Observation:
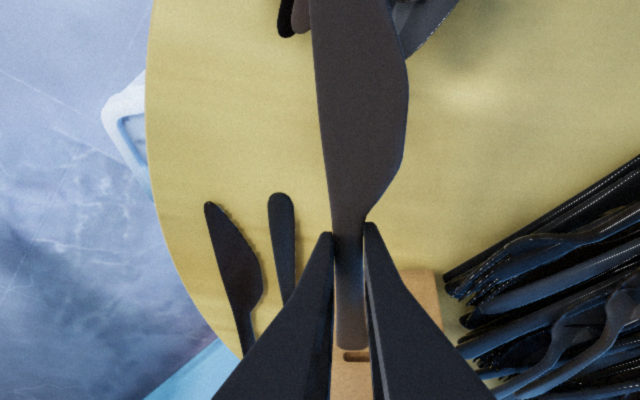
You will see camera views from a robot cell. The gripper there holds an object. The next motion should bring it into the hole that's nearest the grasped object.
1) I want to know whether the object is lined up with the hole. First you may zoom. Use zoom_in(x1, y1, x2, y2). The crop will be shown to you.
zoom_in(280, 240, 420, 380)
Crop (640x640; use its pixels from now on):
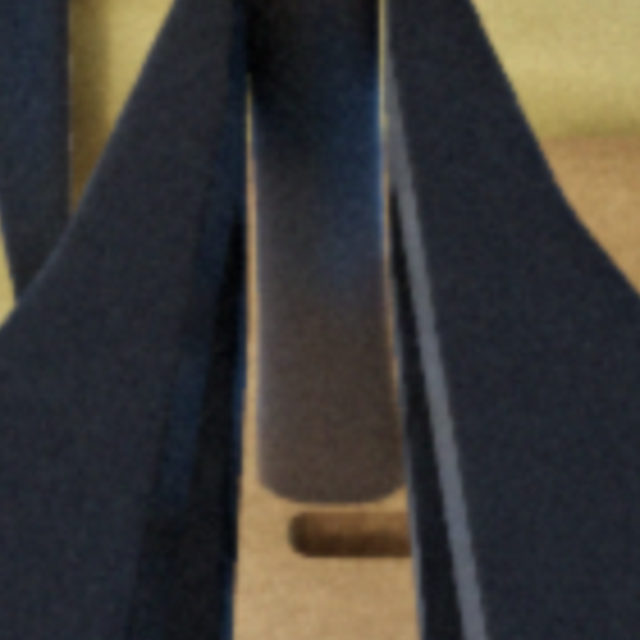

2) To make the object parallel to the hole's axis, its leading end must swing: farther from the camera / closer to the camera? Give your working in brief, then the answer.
If it were straight, the object would be seen about 29° from end-on
It's seen about 27° from end-on
Its rear end leans 29 - 27 = 2° closer to the camera, so its leading end points farther from the camera
Answer: Closer

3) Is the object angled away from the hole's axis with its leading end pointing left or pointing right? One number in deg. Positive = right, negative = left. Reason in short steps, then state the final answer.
Leading end at (333, 484)
50 mm back along its center line: (321, 163)
If it were straight, that would be at (320, 138)
The difference has a component of 0.4 px right
At about 13.6 px/mm, that's 0.4 / 13.6 = 0.0 mm
Its rear end leans asin(0.0 / 50) = 0° that way
Answer: 0

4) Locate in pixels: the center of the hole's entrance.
(366, 534)

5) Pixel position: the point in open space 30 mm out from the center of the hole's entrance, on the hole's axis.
(363, 354)

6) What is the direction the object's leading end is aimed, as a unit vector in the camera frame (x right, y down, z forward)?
[0.07, 0.69, 0.72]

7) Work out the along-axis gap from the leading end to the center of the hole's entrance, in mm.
8.6

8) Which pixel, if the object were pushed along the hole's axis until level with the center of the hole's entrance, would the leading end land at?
(335, 532)

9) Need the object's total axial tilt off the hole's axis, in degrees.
3
